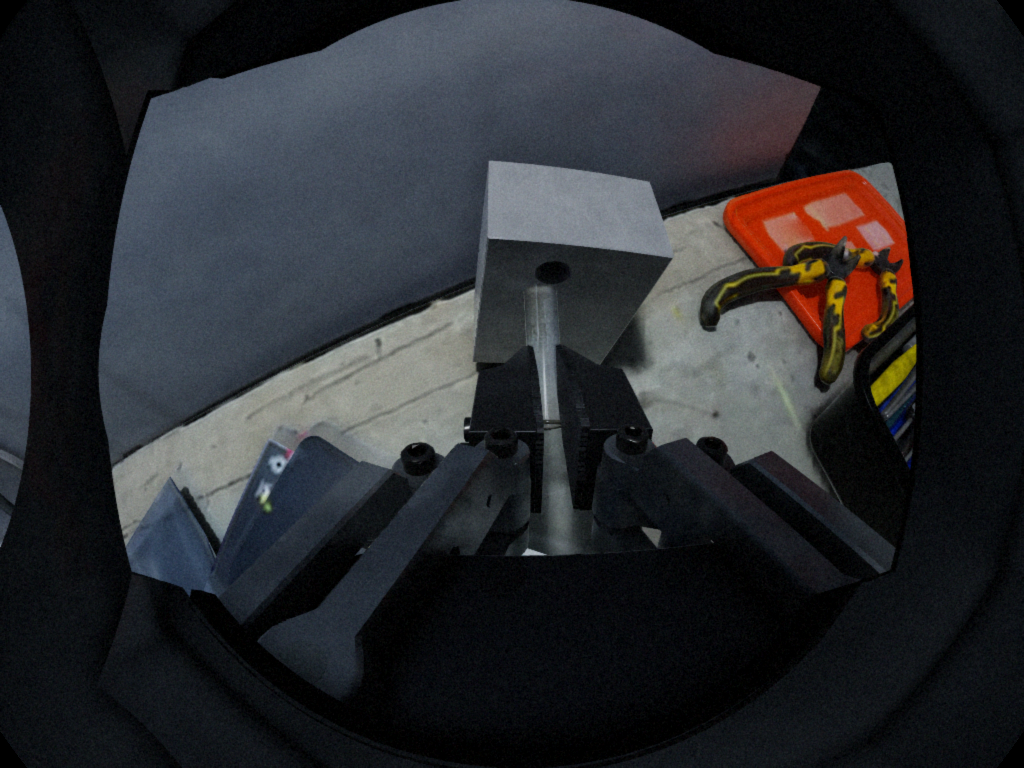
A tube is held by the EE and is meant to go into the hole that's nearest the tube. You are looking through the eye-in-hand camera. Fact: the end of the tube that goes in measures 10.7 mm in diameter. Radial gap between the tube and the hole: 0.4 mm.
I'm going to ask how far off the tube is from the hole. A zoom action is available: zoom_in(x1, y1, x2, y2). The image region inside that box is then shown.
zoom_in(410, 200, 630, 420)
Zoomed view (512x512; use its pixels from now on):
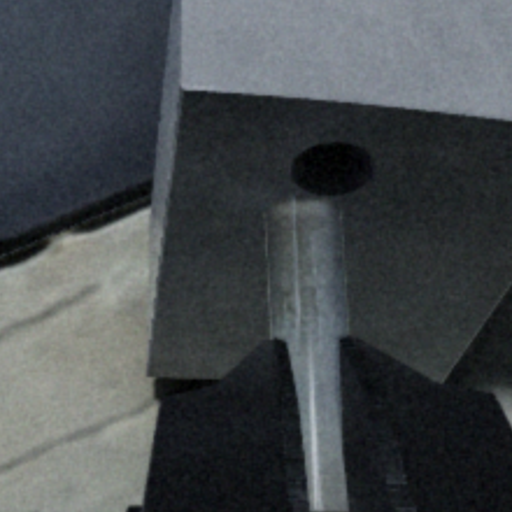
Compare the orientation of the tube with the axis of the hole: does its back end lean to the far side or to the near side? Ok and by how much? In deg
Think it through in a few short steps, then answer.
Leading end at [302, 213]
30 mm back along its center line: [314, 419]
If it were straight, that would be at [316, 409]
The difference has a component of 11.6 px to the far side
At about 3.22 px/mm, that's 11.6 / 3.22 = 3.6 mm
Its back end leans asin(3.6 / 30) = 7° that way, so its leading end points to the near side
Final answer: far side, 7°
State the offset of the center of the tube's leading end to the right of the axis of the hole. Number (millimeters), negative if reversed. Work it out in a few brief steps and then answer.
Leading end at [302, 213], hole at [332, 169]
Gap along the axis ≈ 1.1 mm
Pushed straight in, it lands at [302, 207]
Its miss has a component of 33.3 px left
Scale that way ≈ 7.33 px/mm
Offset = 33.3 / 7.33 = 4.5 mm
Final answer: -4.5
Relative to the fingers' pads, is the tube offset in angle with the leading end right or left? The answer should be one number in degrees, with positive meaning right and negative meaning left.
-1
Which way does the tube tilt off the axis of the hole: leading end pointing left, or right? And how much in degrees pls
right, 1°
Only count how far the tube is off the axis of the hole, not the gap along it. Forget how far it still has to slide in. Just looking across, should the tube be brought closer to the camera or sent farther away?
closer
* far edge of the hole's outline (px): [334, 195]
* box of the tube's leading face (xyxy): [264, 194, 341, 231]
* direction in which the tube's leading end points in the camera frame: [-0.03, -0.96, 0.28]
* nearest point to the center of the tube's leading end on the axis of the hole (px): [333, 176]
